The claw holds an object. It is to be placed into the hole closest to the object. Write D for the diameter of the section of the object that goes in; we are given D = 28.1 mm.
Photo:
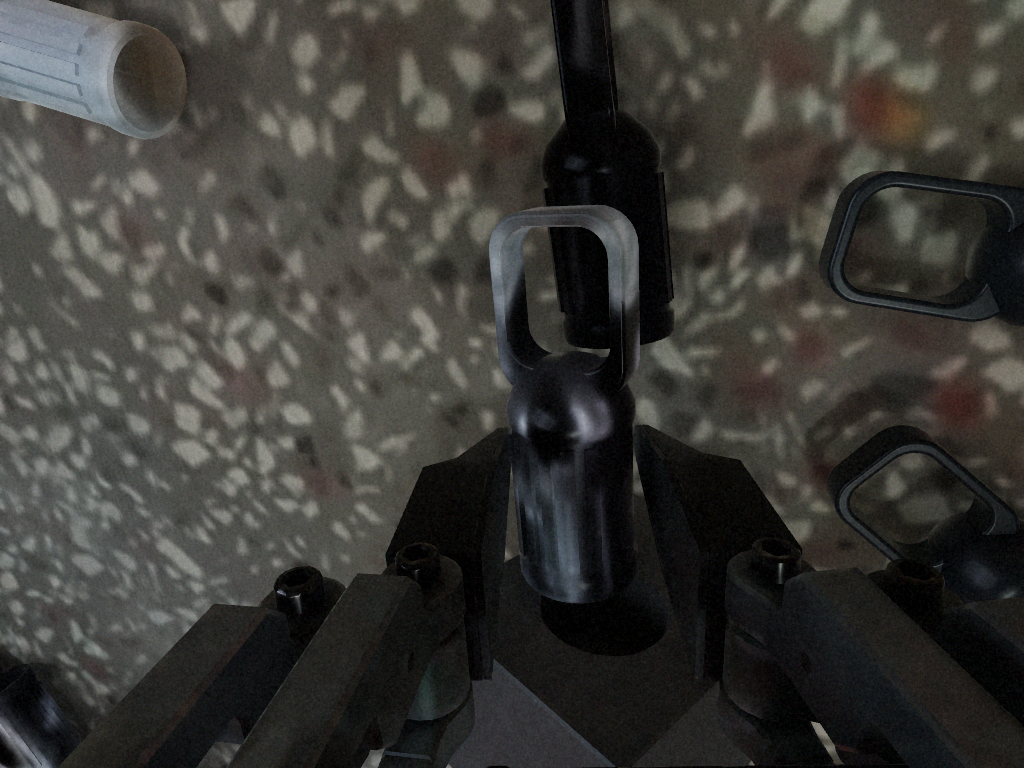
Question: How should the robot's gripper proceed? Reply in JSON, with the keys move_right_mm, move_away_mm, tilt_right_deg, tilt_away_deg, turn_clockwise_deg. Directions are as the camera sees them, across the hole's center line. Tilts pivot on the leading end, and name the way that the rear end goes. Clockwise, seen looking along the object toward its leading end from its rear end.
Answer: {"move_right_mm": 6.3, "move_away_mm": -9.6, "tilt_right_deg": 5, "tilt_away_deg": 1, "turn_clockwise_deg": 0}
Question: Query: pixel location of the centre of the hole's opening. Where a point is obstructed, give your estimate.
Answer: (603, 606)
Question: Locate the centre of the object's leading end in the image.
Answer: (578, 564)
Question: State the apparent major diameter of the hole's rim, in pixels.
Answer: 130 px
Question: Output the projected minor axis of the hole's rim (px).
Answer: 88 px
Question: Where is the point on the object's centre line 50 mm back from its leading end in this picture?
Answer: (569, 364)
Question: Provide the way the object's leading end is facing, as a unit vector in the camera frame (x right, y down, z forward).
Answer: [0.08, 0.94, 0.35]
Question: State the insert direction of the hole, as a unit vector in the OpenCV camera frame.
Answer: [-0.02, 0.94, 0.35]
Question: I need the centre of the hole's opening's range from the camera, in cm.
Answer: 14.7 cm
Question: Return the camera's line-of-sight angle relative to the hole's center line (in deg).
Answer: 51°
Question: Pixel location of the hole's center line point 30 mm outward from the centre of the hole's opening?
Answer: (613, 487)
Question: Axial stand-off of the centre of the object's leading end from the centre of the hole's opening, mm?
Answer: 3.3 mm
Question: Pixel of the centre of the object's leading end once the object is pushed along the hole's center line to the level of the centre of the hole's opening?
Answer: (578, 576)
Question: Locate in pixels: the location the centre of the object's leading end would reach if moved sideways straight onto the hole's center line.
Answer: (604, 594)
